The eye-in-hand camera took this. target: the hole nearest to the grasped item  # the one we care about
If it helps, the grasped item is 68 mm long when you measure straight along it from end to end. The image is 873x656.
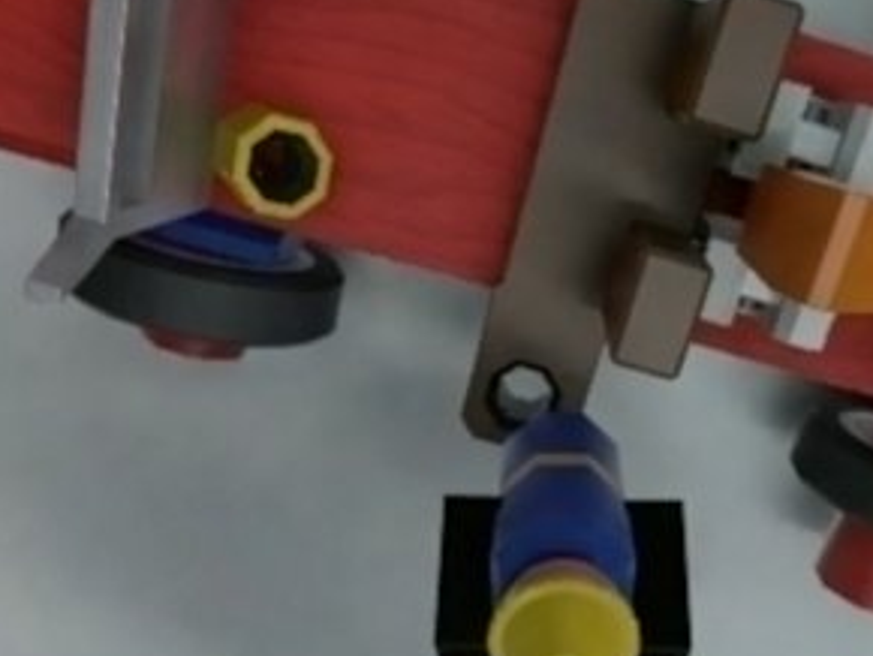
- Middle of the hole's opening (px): (522, 398)
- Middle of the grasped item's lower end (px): (559, 423)
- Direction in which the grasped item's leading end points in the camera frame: [-0.01, -0.44, 0.90]
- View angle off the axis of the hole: 17 deg
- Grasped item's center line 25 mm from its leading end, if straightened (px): (557, 481)
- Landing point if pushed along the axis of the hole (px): (560, 414)
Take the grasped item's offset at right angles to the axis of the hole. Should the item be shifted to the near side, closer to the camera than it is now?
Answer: Yes
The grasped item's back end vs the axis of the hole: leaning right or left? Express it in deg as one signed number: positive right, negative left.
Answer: 1
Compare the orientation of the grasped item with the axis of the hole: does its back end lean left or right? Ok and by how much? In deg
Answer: 1 deg right
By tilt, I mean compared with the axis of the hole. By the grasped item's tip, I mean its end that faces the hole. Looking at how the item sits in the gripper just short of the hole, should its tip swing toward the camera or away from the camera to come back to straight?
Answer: Its tip should swing 3° away from the camera.
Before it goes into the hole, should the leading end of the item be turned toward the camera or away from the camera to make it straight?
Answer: away
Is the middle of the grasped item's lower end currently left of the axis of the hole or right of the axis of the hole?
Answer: Right
